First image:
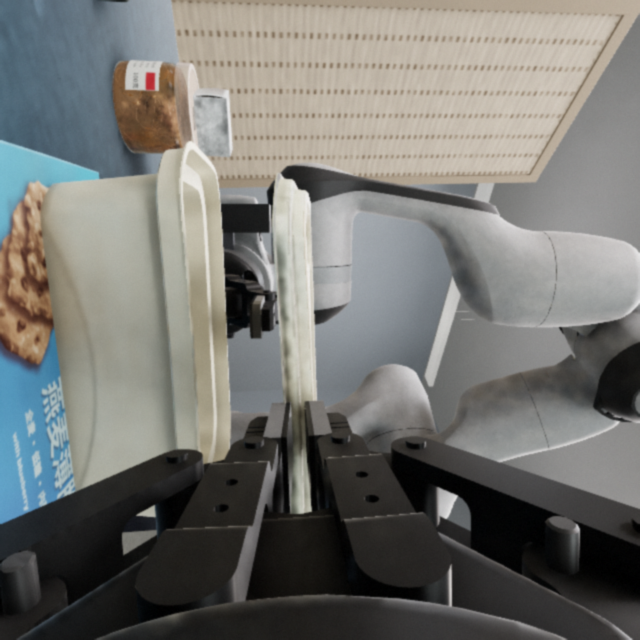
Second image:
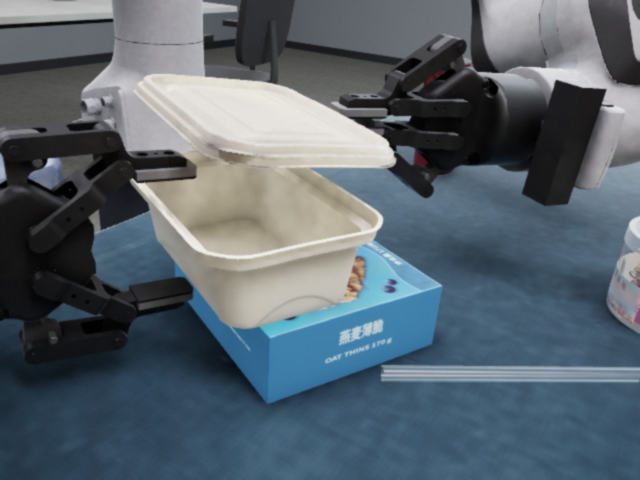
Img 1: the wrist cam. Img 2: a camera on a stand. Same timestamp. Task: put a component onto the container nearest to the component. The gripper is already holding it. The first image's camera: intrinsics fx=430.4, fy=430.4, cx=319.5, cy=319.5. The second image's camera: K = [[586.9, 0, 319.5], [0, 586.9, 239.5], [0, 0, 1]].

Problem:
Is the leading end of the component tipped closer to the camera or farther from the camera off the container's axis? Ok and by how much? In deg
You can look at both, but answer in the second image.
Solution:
Closer, 1°
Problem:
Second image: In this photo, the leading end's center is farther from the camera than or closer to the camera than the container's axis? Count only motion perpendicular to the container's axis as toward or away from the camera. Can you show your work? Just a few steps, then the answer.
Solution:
The second image: leading end at (257, 123), container at (245, 189)
The first image: leading end at (291, 377), container at (214, 338)
Let g be the gap along the axis, d the offset away from the second image's camera, and s the offset to the right in the second image
s ≈ 7.0 mm
In the second image it looks 44.4 mm out along the axis: 0.93 g + 0.36 d = 44.4
In the first image it looks 20.5 mm across the axis (down is positive): 0.98 d - 0.21 s = 20.5
Solving: g = 39.1 mm, d = 22.4 mm
Answer: Farther
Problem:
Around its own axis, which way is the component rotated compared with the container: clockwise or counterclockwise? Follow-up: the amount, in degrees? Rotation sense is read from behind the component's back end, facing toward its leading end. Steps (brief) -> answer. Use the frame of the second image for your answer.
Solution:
Across its leading end, its midline runs from (160, 119) to (338, 126)
Matched to the container, that would run from (161, 120) to (336, 125)
So it's rolled about 2° clockwise
Answer: Clockwise, 2°
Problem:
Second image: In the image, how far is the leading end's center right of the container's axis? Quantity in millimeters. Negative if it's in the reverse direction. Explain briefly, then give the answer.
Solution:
Leading end at (257, 123), container at (245, 189)
Gap along the axis ≈ 38.9 mm
Pushed straight on, it lands at (256, 177)
Its miss has a component of 10.3 px right
Scale that way ≈ 1.47 px/mm
Offset = 10.3 / 1.47 = 7.0 mm
Answer: 7.0
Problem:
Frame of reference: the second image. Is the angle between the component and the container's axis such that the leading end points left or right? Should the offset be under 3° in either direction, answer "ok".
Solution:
Left
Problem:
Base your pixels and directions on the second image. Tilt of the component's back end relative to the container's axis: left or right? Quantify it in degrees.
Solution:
Right, 6°
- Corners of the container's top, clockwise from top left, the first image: (179, 124), (220, 172), (232, 440), (207, 582)
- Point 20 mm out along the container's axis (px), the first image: (253, 337)
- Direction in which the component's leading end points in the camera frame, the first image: [-1.00, 0.03, 0.00]
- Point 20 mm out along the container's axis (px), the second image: (246, 160)
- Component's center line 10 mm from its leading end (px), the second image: (259, 108)
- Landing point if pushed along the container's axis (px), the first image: (212, 380)
